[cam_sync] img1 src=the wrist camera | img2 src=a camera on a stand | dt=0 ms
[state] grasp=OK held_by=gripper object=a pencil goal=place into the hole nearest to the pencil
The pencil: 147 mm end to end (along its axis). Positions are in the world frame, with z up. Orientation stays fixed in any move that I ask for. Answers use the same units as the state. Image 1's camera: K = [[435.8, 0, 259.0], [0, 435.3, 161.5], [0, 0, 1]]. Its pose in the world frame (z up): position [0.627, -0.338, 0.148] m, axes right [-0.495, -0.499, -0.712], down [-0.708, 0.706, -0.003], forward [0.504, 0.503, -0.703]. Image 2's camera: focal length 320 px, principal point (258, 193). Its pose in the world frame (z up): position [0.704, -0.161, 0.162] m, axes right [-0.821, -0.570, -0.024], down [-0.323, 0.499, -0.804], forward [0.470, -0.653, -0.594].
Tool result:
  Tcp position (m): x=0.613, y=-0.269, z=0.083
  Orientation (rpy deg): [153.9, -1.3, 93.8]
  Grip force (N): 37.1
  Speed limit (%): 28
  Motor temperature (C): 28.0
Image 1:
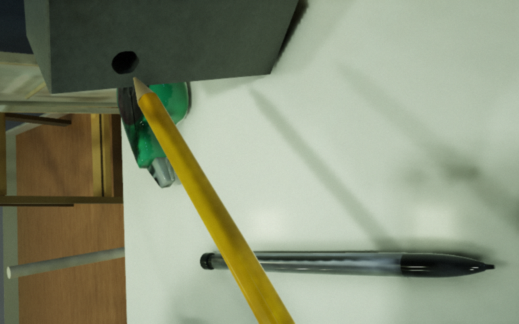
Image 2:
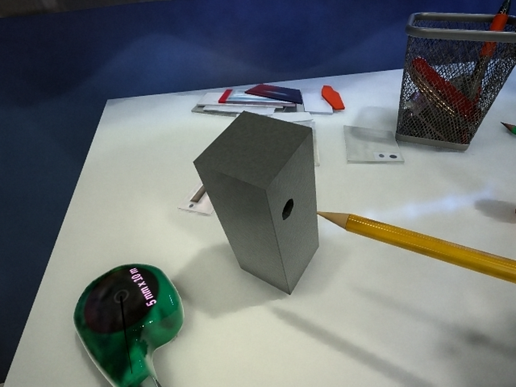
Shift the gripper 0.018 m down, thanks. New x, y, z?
x=0.613, y=-0.269, z=0.065
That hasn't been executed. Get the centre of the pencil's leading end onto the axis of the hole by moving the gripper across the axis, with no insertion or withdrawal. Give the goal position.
x=0.613, y=-0.266, z=0.081
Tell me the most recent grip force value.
37.1 N
